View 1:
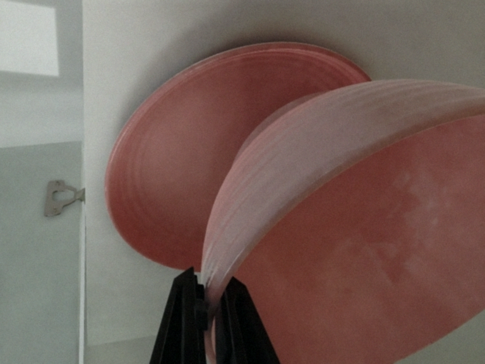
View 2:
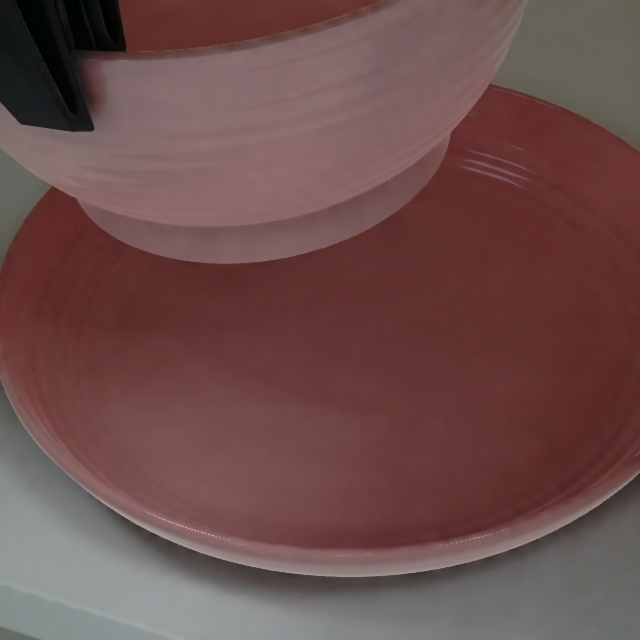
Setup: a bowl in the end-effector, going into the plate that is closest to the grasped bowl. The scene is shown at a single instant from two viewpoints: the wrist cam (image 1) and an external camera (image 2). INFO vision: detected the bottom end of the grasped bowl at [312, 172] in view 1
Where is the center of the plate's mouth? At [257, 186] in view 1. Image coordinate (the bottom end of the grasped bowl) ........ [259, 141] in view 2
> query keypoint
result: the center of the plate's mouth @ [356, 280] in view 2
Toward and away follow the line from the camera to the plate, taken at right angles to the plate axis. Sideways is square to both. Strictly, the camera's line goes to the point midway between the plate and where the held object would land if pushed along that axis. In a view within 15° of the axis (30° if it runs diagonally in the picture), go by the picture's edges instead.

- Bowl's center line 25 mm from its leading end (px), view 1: [335, 203]
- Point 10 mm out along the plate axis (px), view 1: [262, 197]
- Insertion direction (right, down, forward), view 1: [-0.29, -0.66, 0.69]
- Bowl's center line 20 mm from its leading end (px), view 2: [247, 72]
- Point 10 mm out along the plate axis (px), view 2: [354, 247]
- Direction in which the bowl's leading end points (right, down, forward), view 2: [0.12, 0.74, 0.66]
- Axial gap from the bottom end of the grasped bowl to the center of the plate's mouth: 22.7 mm
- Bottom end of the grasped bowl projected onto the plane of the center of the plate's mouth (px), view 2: [265, 215]
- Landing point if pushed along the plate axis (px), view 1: [295, 146]
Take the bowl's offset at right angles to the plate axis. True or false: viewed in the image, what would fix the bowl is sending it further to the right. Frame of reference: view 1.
False
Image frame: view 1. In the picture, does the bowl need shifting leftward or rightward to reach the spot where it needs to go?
It needs shifting leftward.
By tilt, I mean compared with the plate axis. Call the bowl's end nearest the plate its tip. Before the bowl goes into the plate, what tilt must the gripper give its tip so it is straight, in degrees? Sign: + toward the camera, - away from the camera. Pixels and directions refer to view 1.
+4.5°
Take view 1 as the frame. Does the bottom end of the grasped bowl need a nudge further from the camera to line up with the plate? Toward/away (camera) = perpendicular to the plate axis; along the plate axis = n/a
Yes
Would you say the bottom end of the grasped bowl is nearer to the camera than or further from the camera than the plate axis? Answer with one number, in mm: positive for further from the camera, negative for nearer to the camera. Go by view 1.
-13.6
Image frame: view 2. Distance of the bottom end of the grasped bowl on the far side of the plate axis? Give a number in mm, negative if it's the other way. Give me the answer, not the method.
+25.9
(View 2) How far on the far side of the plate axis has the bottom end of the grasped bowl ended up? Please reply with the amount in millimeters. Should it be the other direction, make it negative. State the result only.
+25.9
